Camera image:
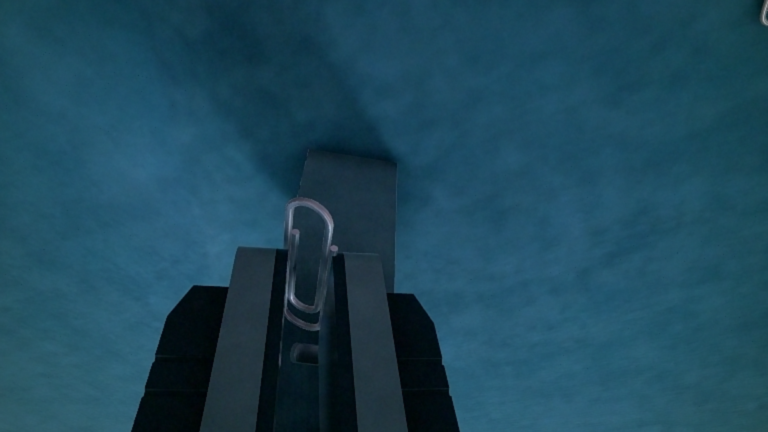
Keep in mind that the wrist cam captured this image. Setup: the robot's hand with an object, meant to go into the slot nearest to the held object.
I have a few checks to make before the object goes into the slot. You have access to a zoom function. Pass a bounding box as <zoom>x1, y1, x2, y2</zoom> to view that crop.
<zoom>170, 192, 410, 432</zoom>
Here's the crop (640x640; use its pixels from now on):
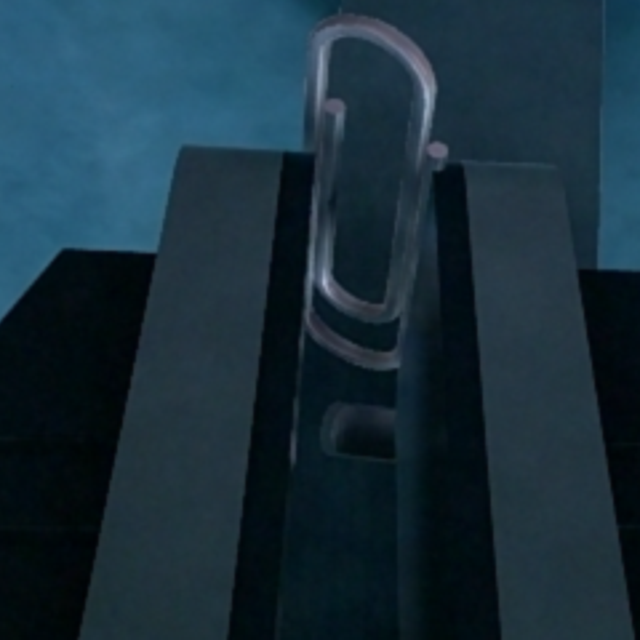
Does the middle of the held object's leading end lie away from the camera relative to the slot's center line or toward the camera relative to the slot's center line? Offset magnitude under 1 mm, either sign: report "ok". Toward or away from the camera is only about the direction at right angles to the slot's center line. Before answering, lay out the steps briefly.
Leading end at [350, 357], slot at [410, 436]
Gap along the axis ≈ 9.6 mm
Pushed straight in, it lands at [342, 434]
Its miss has a component of 4.4 px toward the camera
Scale that way ≈ 13.59 px/mm
Offset = 4.4 / 13.59 = 0.3 mm
Answer: ok
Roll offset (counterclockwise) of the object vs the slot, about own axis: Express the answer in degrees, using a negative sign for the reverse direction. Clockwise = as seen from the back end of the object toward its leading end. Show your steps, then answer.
Across its leading end, its midline runs from [305, 336] to [396, 378]
Matched to the slot, that would run from [298, 351] to [401, 363]
So it's rolled about 20° clockwise
Answer: -20
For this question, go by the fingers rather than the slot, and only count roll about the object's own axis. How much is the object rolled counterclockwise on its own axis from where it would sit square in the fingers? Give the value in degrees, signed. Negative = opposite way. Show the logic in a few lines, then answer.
Across its leading end, its midline runs from [305, 336] to [396, 378]
Square in the fingers, that would run from [298, 356] to [402, 358]
So it's rolled about 27° clockwise
Answer: -27
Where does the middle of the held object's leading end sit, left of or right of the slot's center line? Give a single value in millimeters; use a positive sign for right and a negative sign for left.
-4.5
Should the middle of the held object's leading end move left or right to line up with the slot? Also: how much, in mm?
Right, 4.5 mm
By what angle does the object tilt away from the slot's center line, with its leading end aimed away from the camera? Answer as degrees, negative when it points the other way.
-1
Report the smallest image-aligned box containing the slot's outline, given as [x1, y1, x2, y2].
[331, 406, 487, 467]
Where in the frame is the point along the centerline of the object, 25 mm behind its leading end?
[379, 74]
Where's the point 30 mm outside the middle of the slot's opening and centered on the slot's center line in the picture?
[460, 147]
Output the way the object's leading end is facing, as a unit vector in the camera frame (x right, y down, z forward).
[-0.17, 0.71, 0.68]
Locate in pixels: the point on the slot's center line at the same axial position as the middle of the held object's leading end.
[423, 361]
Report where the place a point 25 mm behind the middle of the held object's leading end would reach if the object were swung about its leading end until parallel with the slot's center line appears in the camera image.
[378, 79]
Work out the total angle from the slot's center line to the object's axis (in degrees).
1 degree
